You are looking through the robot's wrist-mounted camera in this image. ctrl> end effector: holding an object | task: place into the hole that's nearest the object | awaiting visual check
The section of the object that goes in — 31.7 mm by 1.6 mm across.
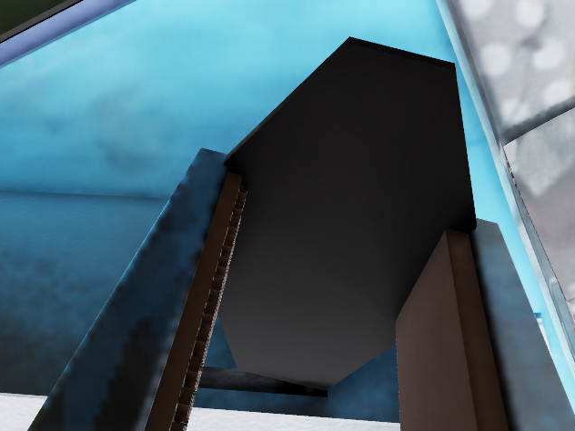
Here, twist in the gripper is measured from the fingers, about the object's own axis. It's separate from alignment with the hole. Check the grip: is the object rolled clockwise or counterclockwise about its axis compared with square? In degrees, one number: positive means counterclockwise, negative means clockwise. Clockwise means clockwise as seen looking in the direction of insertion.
0

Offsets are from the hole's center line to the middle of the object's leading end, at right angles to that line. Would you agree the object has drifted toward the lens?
Yes

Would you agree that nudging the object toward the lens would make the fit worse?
Yes

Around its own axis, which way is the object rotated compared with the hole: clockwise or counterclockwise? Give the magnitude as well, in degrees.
clockwise, 2 degrees

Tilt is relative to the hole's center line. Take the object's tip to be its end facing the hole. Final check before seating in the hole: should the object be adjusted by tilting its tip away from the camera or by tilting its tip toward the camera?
It should be adjusted by tilting its tip 12° toward the camera.

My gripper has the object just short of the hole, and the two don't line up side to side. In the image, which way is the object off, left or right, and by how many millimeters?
Right, 9.2 mm
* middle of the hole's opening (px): [231, 379]
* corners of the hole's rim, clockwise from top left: [140, 362], [329, 375], [328, 397], [132, 382]
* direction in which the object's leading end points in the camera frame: [-0.18, 0.68, 0.72]
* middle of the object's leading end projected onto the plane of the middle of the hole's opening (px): [282, 388]
